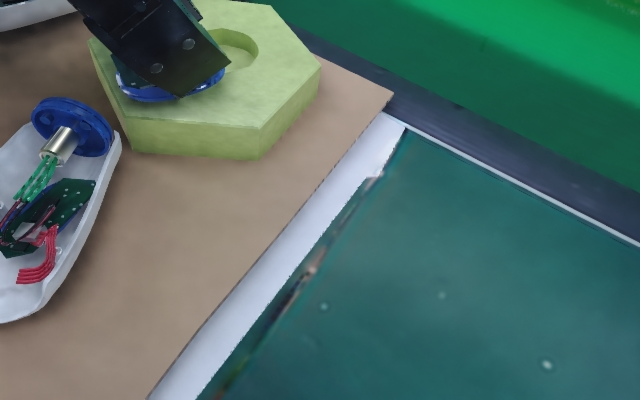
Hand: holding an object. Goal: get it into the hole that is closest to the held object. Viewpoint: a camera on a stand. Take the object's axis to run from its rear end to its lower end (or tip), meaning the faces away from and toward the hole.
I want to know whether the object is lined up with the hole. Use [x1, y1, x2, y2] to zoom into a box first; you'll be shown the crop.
[10, 0, 350, 340]
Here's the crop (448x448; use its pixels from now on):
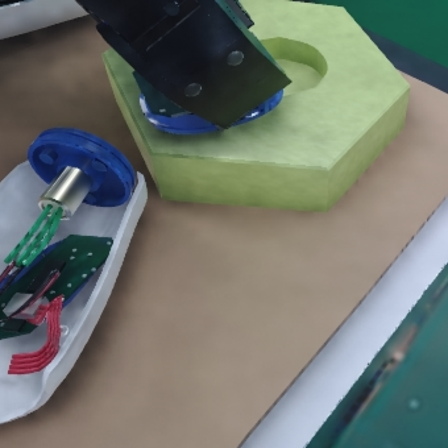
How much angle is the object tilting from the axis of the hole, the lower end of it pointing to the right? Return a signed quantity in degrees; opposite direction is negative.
0
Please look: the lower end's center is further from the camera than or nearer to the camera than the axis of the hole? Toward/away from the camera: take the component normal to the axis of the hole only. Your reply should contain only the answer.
Nearer
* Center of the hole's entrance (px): (260, 69)
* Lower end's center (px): (216, 102)
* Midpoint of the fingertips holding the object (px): (234, 69)
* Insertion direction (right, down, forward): [-0.14, 0.59, 0.80]
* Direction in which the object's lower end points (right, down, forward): [-0.13, 0.59, 0.79]
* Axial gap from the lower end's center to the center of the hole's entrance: 1.3 mm
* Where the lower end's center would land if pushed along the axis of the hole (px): (216, 105)
